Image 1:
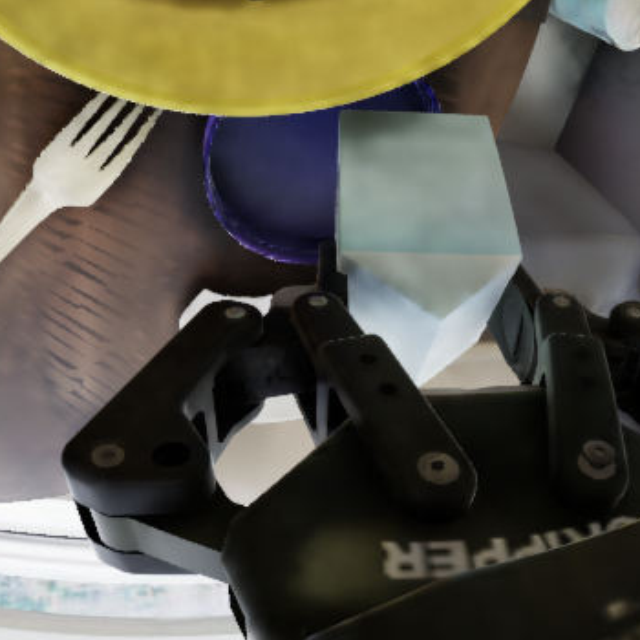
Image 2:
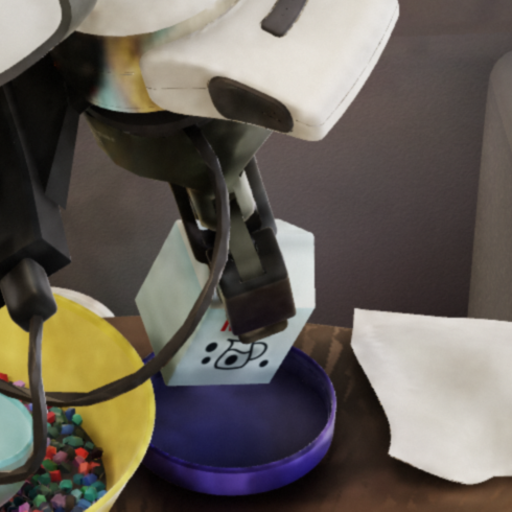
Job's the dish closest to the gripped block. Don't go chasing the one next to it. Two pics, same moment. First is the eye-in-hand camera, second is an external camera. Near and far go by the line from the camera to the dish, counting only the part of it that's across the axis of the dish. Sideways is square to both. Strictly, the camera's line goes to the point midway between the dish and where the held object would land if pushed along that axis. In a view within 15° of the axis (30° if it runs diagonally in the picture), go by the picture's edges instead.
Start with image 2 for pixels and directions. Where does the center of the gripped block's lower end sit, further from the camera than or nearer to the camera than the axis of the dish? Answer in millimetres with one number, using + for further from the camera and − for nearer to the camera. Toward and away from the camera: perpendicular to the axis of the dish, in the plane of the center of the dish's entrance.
20.9
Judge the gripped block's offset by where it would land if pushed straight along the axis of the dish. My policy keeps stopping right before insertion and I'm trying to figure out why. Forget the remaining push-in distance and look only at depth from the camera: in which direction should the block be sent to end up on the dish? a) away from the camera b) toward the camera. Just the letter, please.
b
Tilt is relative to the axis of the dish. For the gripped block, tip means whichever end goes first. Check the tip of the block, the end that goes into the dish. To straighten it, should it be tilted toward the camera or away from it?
Toward the camera
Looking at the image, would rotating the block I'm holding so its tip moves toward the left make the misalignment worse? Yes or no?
Yes
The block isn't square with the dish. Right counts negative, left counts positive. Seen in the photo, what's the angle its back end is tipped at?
-20°
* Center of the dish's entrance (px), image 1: (329, 165)
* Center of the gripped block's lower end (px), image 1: (405, 165)
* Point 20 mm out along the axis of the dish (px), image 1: (344, 194)
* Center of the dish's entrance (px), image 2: (229, 398)
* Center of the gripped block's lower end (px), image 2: (201, 341)
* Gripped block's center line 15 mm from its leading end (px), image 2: (213, 321)
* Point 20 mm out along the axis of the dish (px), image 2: (229, 363)
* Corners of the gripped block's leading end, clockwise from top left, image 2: (133, 299), (236, 297), (269, 384), (164, 388)
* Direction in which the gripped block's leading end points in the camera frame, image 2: [-0.31, 0.64, 0.70]
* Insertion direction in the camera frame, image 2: [0.03, 0.79, 0.61]
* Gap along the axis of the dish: 14.2 mm
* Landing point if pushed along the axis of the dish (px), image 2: (201, 366)
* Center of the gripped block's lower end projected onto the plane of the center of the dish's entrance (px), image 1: (392, 146)
